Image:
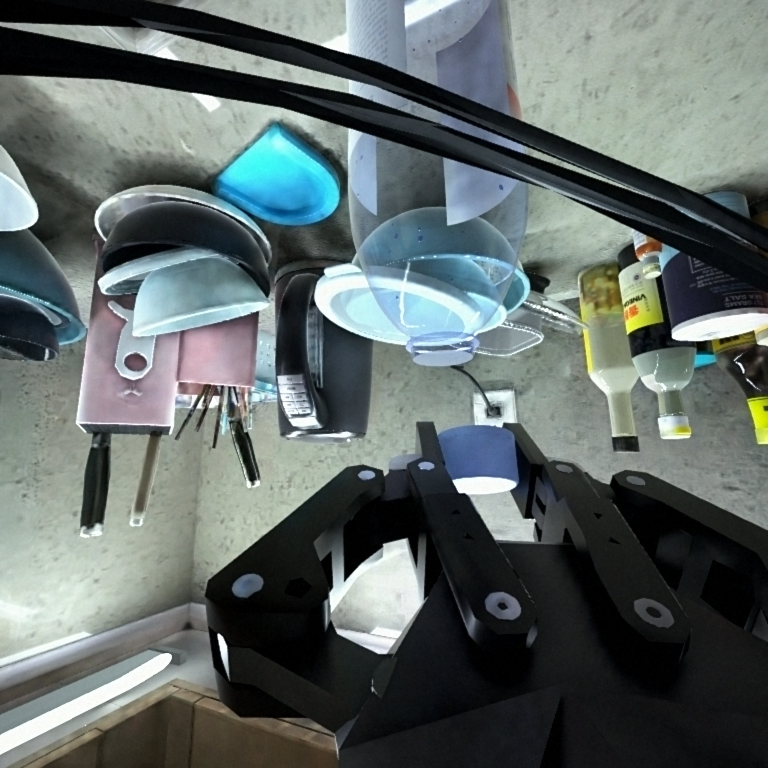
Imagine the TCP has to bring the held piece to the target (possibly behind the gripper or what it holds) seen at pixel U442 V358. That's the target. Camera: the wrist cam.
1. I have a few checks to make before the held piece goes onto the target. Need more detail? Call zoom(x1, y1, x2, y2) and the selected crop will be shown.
zoom(370, 320, 620, 570)
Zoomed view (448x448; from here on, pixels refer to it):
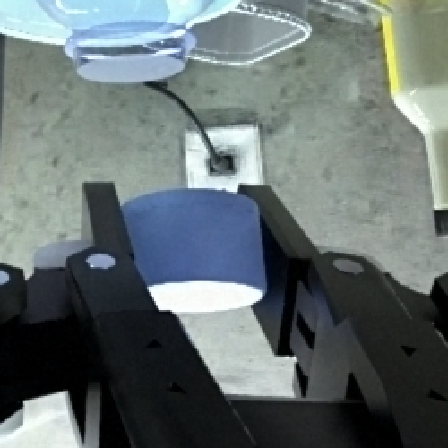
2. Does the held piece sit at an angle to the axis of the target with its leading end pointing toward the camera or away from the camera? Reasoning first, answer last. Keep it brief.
If it were straight, the held piece would be seen about 86° from end-on
It's seen about 71° from end-on
Its tail end leans 86 - 71 = 15° toward the camera, so its leading end points away from the camera
Answer: away
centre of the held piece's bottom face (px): [185, 212]
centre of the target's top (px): [130, 69]
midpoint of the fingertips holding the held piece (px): [171, 220]
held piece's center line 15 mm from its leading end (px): [191, 281]
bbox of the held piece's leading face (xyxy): [116, 187, 258, 233]
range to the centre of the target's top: 16.8 cm
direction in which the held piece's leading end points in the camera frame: [0.02, -0.89, 0.45]
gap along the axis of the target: 33.5 mm
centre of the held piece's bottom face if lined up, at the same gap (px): [136, 214]
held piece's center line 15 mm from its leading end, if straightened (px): [190, 283]
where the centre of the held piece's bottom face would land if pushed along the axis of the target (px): [176, 64]
